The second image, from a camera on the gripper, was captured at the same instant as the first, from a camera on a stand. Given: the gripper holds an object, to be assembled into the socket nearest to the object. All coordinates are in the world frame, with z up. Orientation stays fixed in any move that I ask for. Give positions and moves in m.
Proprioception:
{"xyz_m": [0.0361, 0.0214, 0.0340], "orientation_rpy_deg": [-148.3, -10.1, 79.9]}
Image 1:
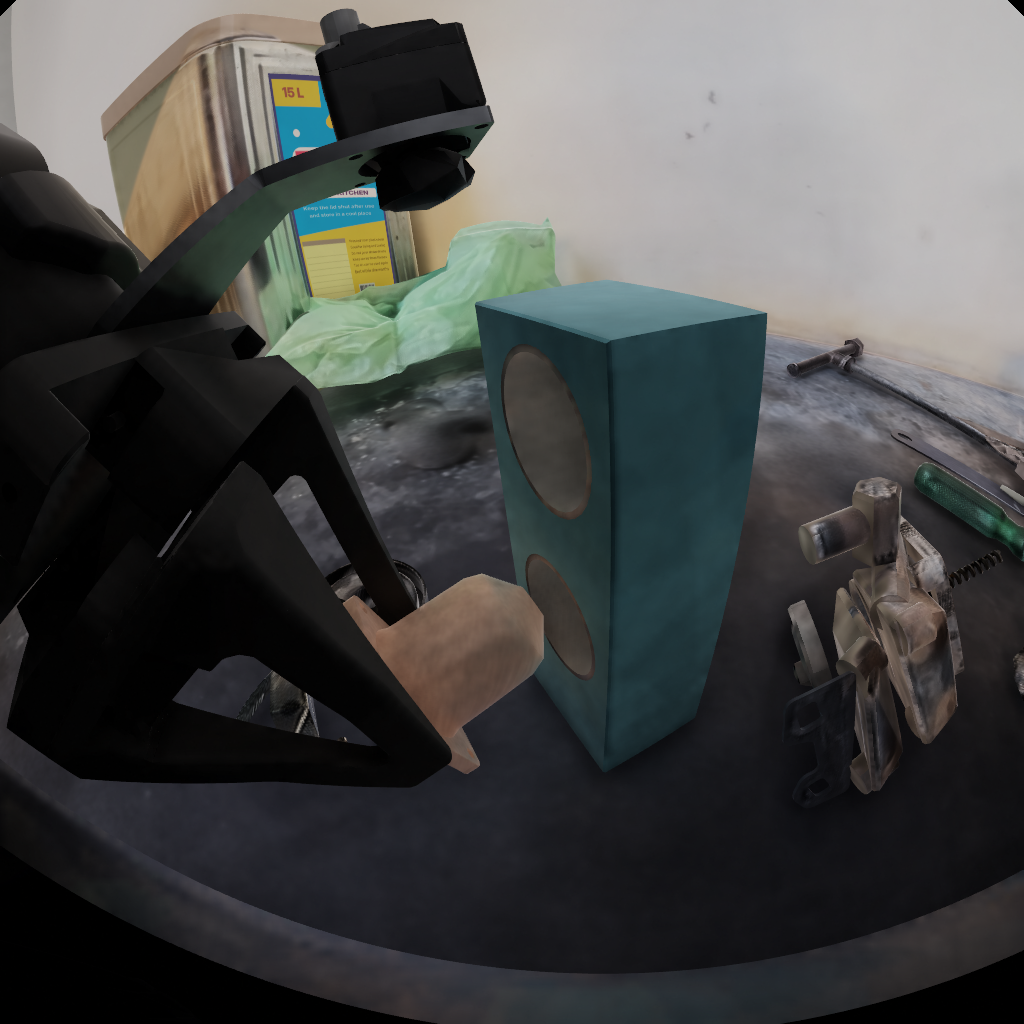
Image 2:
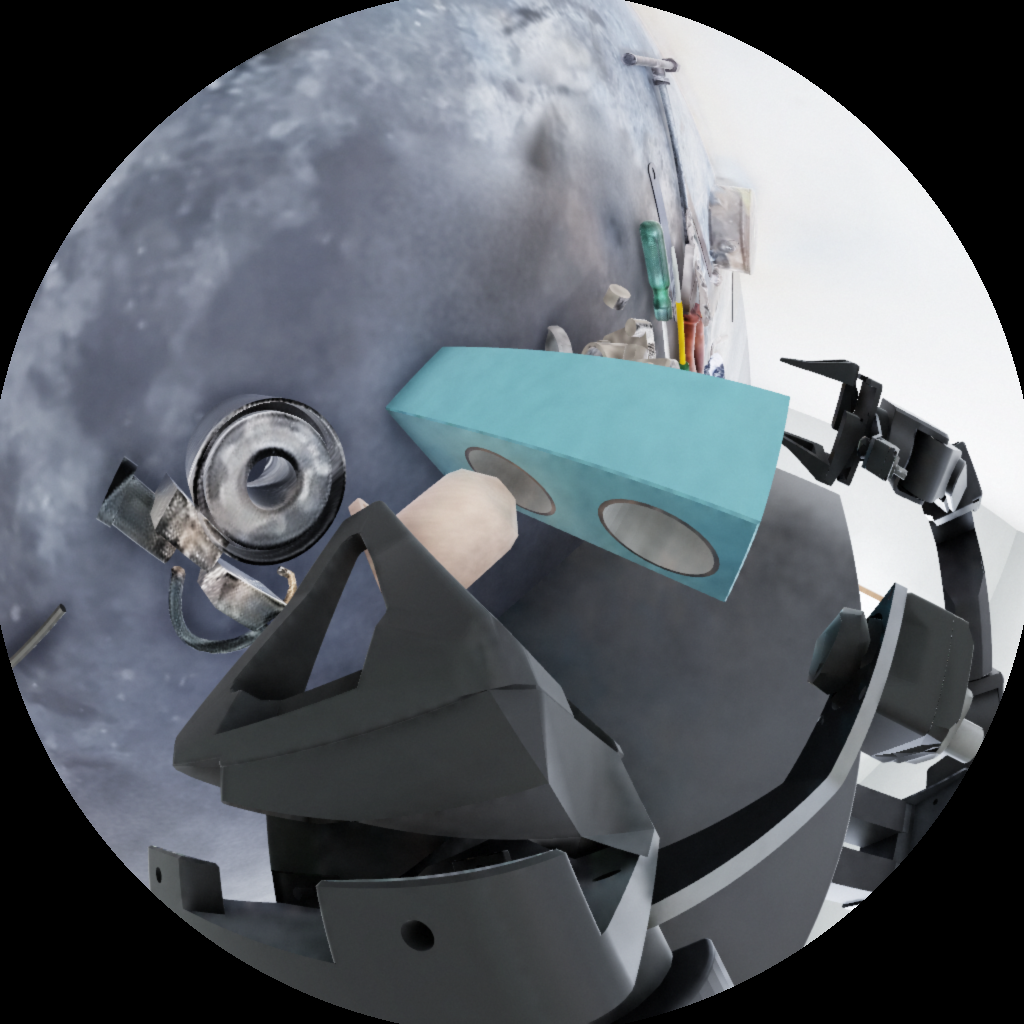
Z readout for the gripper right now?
0.0340

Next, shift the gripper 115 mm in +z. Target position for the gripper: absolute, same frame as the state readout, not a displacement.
[0.0361, 0.0214, 0.1490]
